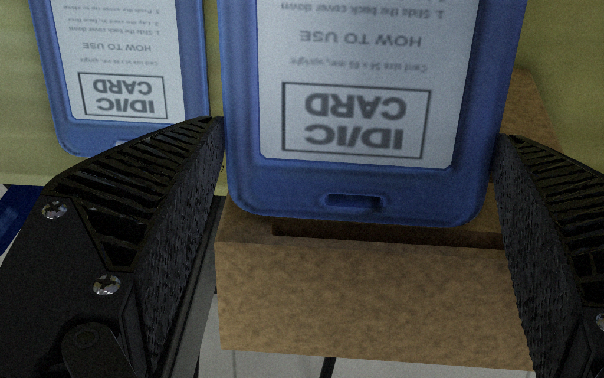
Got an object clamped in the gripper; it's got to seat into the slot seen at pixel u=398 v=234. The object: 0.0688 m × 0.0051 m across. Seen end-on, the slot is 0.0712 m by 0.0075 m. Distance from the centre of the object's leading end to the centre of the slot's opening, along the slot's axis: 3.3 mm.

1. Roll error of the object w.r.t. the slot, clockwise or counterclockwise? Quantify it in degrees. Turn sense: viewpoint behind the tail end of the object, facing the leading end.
Clockwise, 1°
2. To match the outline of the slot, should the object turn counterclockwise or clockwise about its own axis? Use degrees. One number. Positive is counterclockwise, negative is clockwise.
+1
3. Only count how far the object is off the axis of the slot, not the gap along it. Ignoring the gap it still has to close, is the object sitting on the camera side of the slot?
No
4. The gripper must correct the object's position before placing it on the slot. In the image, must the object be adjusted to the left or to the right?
To the right
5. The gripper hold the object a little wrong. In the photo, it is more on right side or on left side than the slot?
Left side
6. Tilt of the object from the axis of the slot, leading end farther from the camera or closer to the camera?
Farther
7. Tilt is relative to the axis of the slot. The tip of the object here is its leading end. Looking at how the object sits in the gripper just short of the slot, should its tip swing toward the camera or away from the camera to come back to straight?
Its tip should swing 2° toward the camera.
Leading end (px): (352, 218)
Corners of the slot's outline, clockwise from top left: (272, 218), (526, 234), (531, 251), (269, 235)
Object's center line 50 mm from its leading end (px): (365, 54)
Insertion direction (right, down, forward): [-0.02, 0.81, 0.58]
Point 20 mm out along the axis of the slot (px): (406, 175)
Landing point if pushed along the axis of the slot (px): (351, 227)
